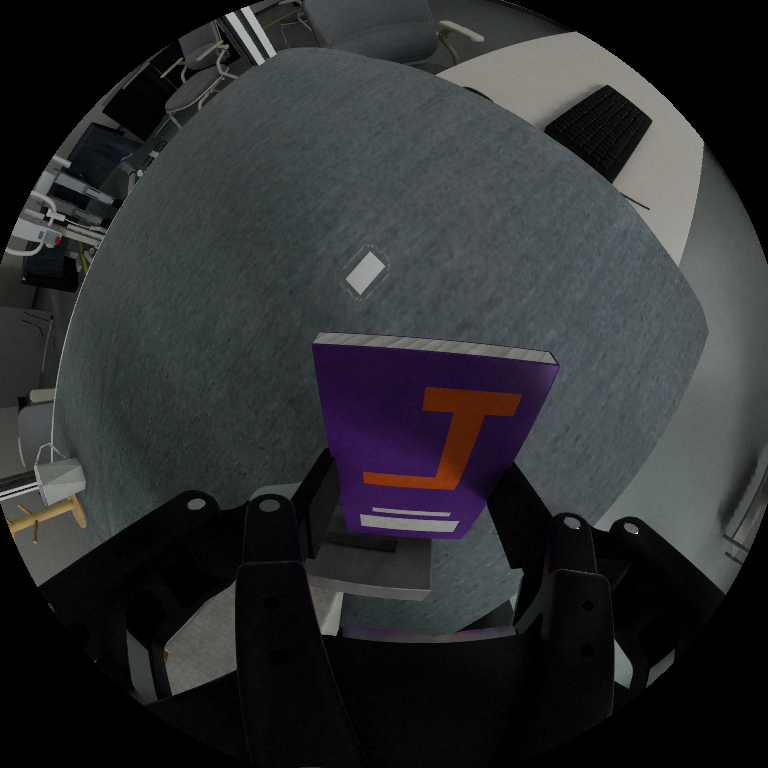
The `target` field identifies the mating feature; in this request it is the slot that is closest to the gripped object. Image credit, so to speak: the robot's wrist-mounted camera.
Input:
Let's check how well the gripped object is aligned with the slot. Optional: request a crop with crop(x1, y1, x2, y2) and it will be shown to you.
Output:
crop(200, 260, 530, 590)
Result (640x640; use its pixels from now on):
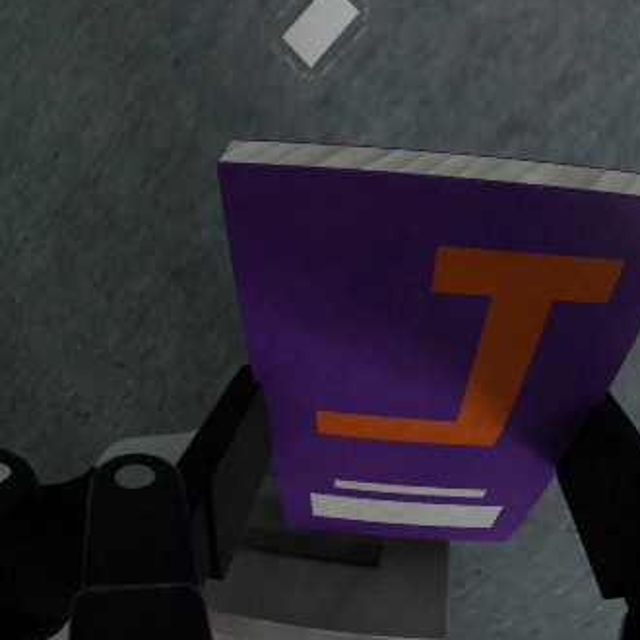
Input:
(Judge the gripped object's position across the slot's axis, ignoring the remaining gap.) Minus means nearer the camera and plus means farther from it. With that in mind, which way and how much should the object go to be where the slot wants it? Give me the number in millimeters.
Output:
-5.3 mm
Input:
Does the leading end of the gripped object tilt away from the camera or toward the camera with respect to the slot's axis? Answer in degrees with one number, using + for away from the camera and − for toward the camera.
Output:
4
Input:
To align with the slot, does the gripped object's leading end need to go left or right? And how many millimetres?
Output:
Left, 35.0 mm
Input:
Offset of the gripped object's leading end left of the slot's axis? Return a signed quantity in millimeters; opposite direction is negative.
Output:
-35.0
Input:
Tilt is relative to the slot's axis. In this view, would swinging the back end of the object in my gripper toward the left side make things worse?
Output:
Yes
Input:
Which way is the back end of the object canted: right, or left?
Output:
It's canted left.
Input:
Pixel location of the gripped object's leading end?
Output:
[399, 526]
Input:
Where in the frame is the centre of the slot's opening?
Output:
[271, 541]
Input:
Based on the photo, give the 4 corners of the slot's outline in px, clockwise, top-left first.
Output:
[171, 509], [383, 544], [381, 568], [164, 531]
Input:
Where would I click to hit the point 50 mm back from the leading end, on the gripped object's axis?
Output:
[420, 437]
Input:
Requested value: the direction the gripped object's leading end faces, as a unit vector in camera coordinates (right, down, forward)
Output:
[-0.02, 0.79, 0.62]
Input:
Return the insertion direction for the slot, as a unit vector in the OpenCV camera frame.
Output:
[-0.07, 0.82, 0.56]
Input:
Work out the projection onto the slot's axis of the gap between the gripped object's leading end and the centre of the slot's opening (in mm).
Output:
7.7 mm
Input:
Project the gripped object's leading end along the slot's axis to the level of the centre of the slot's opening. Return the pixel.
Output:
[396, 537]
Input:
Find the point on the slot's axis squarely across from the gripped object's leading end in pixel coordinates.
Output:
[270, 531]
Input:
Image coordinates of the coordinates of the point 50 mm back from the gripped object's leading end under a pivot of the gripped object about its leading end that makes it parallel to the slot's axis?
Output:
[431, 424]
